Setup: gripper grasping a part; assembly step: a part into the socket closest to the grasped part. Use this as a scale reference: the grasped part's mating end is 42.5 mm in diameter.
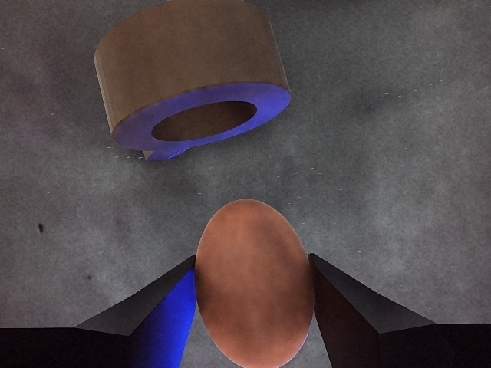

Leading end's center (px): [240, 201]
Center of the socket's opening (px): [205, 123]
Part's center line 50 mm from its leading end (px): [262, 334]
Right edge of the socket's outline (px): [257, 110]
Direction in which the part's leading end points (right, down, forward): [-0.17, -0.92, 0.35]
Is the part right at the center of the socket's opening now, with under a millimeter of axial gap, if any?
No
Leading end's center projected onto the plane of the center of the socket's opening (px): [218, 119]
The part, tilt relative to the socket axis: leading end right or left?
Right
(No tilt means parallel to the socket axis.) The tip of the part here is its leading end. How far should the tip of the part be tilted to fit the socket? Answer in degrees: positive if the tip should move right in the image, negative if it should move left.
-5.3°
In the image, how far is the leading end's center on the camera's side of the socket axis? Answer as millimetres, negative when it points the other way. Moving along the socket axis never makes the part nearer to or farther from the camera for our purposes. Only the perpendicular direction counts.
0.4
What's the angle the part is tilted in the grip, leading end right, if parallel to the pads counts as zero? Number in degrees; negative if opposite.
-8.9
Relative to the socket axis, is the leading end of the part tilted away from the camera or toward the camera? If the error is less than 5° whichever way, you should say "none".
Away
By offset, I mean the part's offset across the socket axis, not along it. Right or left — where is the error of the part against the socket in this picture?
Right
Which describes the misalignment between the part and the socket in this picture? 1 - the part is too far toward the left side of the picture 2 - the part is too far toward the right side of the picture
2
